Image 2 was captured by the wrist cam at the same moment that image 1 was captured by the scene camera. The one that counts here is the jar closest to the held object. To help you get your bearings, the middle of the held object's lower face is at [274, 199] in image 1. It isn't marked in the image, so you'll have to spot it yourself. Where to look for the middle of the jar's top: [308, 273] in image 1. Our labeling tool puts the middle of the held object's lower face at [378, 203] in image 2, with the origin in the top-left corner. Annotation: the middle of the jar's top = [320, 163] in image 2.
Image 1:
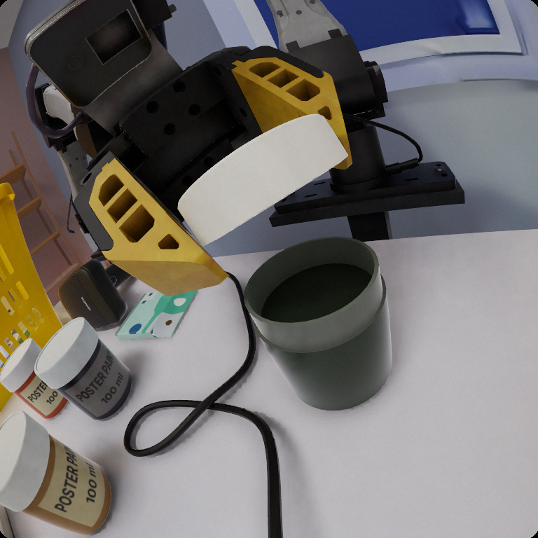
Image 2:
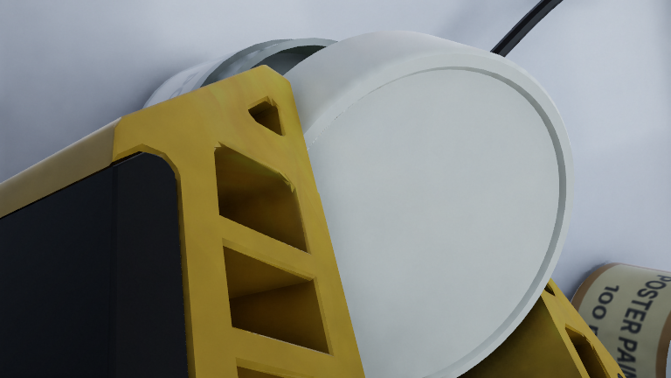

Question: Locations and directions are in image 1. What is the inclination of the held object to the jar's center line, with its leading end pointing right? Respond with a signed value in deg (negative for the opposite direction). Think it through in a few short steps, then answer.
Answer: Leading end at [274, 199]
10 mm back along its center line: [257, 173]
If it were straight, that would be at [263, 171]
The difference has a component of 5.9 px left
At about 3.18 px/mm, that's 5.9 / 3.18 = 1.9 mm
Its tail end leans asin(1.9 / 10) = 11° that way, so its leading end points right
Final answer: 11
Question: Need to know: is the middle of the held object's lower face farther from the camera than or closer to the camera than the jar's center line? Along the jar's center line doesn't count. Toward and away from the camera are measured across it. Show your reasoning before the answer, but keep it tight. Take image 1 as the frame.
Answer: Image 1: leading end at [274, 199], jar at [308, 273]
Image 2: leading end at [378, 203], jar at [320, 163]
Let g be the gap along the axis, d the offset away from image 1's camera, and s the offset to the right in image 1
s ≈ -1.7 mm
In image 1 it looks 25.9 mm out along the axis: 0.84 g + 0.55 d + 0.01 s = 25.9
In image 2 it looks 9.4 mm out along the axis: 0.46 g - 0.6 d - 0.65 s = 9.4
Solving: g = 26.6 mm, d = 6.5 mm
Final answer: Farther
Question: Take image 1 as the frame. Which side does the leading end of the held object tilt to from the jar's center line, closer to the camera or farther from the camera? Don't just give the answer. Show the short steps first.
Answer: If it were straight, the held object would be seen about 75° from end-on
It's seen about 88° from end-on
Its tail end leans 88 - 75 = 13° farther from the camera, so its leading end points closer to the camera
Final answer: Closer
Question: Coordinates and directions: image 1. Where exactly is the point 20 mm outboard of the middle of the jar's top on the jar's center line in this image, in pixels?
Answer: [289, 222]
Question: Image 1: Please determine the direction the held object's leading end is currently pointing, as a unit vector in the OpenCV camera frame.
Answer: [0.54, 0.81, 0.25]
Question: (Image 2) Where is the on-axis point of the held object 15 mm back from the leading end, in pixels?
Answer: [429, 242]
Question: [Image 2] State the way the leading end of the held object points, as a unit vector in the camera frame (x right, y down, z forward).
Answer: [-0.43, -0.34, 0.83]
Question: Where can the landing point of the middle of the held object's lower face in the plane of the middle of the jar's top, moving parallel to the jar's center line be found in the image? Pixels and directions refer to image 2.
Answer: [304, 193]
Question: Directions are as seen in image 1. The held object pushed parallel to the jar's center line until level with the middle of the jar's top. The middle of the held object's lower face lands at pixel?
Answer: [300, 265]
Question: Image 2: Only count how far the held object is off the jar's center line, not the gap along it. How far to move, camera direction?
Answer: 2.9 mm away from the camera.
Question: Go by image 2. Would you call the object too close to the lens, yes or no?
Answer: Yes
